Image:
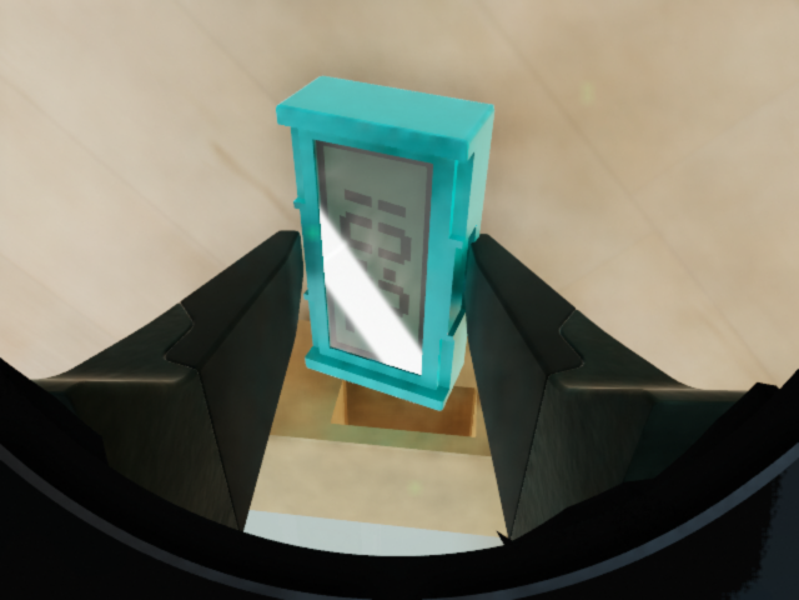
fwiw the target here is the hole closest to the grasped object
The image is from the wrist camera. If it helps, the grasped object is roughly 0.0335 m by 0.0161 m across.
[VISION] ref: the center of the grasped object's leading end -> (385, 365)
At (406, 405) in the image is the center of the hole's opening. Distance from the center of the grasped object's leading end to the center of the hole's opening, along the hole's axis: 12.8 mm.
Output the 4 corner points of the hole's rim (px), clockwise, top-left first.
(343, 376), (476, 388), (476, 437), (330, 423)

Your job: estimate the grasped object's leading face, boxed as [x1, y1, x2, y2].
[305, 324, 464, 412]

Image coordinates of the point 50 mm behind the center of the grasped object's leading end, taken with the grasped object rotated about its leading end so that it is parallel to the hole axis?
(386, 158)

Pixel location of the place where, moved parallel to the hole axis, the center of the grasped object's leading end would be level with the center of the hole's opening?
(385, 405)

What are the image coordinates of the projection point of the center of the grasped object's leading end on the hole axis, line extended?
(407, 364)

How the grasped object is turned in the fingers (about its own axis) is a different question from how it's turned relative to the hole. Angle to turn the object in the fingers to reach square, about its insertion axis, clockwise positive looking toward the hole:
-22°

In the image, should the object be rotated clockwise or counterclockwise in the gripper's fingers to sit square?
counterclockwise

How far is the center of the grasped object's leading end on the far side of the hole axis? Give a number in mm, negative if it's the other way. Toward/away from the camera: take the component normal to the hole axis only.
0

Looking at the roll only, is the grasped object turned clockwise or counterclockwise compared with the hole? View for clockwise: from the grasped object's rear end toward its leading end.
Clockwise

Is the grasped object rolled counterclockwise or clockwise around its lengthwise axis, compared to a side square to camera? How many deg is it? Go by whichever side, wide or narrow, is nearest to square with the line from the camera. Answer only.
Clockwise, 23°

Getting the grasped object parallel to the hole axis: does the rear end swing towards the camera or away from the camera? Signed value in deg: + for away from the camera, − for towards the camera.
6
